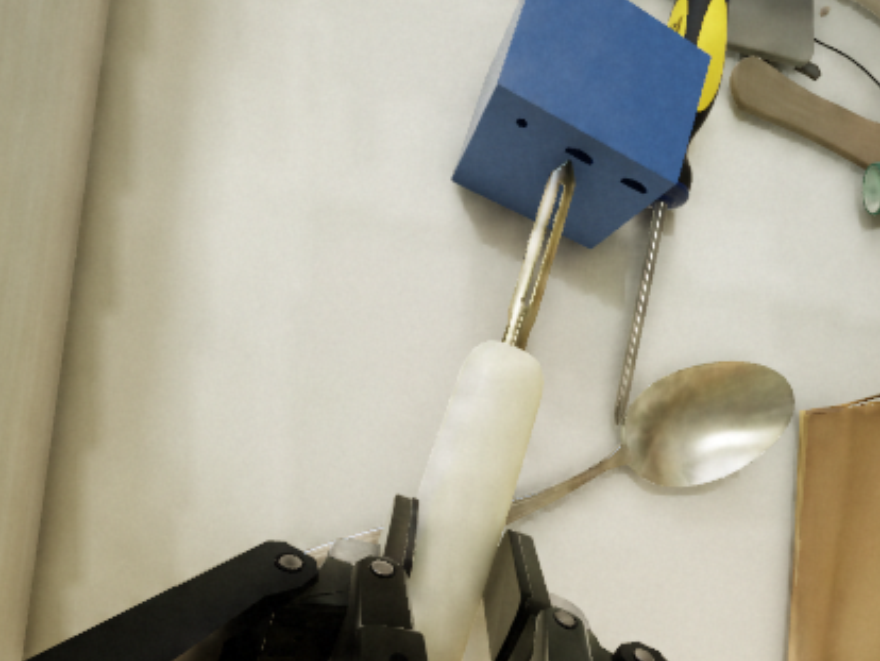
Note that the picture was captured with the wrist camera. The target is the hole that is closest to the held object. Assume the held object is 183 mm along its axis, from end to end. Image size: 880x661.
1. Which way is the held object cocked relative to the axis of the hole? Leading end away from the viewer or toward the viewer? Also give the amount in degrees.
toward, 1 degree

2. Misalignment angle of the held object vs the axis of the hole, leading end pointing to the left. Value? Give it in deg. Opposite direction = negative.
-1

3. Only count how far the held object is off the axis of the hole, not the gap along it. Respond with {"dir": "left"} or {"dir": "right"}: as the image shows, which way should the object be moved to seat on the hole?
{"dir": "right"}

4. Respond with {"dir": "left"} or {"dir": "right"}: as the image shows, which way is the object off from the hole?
{"dir": "left"}

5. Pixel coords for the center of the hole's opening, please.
[580, 155]

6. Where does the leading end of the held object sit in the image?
[569, 160]

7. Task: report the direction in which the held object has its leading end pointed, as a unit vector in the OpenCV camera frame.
[0.30, -0.95, 0.13]

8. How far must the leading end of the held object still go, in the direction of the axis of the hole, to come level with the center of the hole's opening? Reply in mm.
1.9 mm

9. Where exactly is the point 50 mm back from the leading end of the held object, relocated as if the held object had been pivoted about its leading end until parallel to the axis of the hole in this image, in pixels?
[528, 294]

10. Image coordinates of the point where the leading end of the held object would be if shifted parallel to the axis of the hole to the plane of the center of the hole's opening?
[571, 155]
